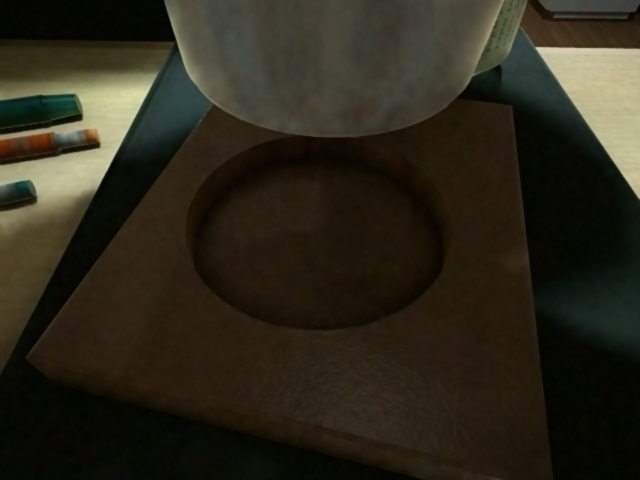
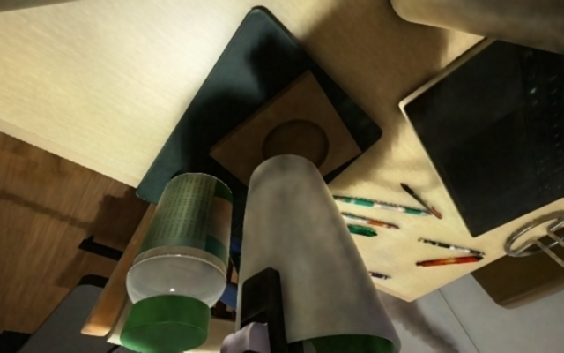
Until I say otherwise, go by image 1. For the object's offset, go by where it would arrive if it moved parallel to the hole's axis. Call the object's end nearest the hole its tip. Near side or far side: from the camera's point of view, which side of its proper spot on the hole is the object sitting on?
Far side

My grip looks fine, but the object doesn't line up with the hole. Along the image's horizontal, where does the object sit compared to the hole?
To the right of it.

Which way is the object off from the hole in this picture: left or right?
right

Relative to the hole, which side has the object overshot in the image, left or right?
Right
